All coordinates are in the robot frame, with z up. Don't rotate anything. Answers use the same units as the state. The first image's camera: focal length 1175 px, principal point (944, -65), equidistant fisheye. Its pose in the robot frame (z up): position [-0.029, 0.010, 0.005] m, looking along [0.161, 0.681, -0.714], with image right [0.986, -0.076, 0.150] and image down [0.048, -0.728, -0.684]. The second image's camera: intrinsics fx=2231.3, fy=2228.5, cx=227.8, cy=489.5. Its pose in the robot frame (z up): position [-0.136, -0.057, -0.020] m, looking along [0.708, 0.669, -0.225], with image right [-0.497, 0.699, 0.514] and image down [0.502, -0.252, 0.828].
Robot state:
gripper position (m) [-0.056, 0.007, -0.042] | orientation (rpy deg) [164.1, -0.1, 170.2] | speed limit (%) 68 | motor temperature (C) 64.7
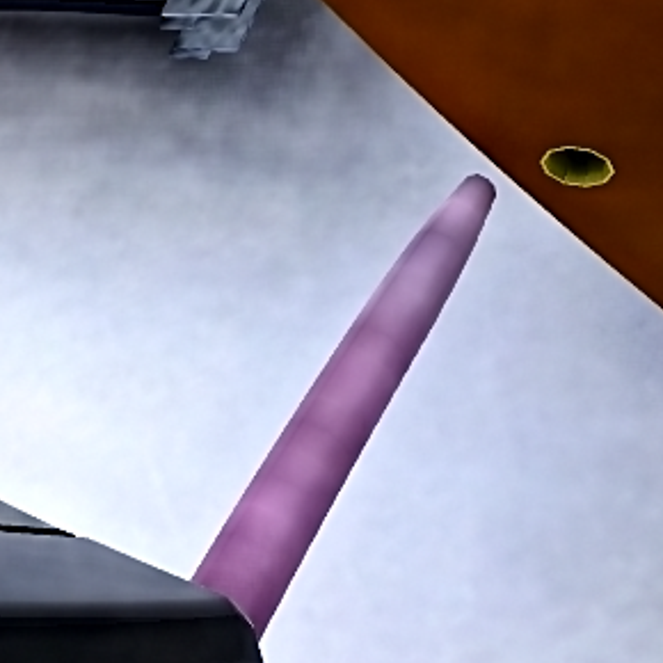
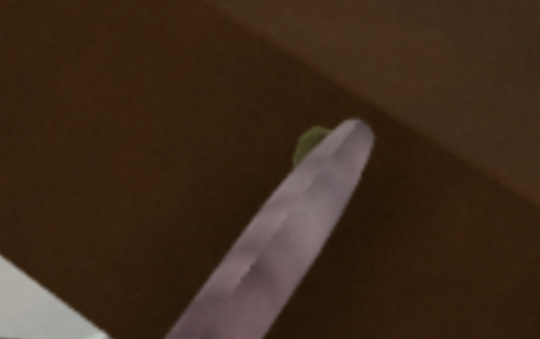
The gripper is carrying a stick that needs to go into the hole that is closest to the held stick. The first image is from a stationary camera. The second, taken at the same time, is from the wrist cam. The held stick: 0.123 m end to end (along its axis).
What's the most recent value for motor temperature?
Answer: 64.7 C

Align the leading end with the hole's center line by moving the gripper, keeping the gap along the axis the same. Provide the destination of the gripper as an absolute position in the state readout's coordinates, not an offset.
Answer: [-0.049, 0.007, -0.044]
